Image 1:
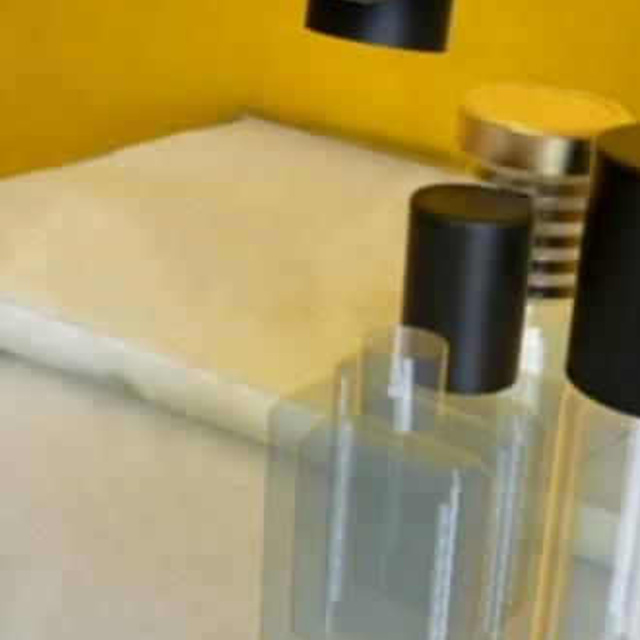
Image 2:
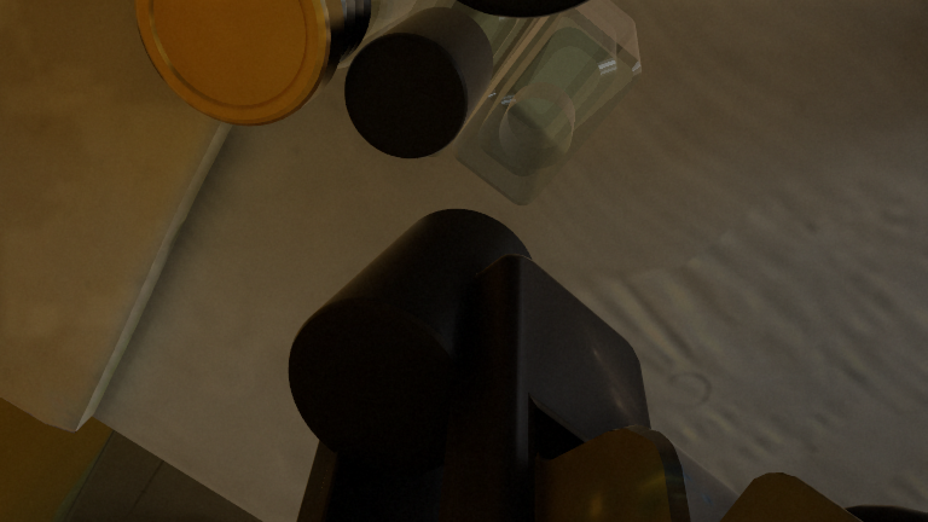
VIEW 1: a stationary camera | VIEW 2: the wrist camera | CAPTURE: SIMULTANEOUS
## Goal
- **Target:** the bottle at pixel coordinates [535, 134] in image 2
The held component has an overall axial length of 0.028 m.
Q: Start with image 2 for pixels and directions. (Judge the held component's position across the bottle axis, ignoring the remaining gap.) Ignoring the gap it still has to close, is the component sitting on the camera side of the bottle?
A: No

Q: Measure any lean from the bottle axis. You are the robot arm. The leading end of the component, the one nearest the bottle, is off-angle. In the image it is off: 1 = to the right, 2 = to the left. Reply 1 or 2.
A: 1

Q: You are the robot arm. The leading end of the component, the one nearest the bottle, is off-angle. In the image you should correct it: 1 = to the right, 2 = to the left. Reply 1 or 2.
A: 2

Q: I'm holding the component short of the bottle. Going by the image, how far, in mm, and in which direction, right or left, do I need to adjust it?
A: 2.6 mm, right

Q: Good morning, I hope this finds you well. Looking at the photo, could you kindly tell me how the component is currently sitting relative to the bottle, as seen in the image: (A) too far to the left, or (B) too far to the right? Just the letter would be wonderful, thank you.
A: A

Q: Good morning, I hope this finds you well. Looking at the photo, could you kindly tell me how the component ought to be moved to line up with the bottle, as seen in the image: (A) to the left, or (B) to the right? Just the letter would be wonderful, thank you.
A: B
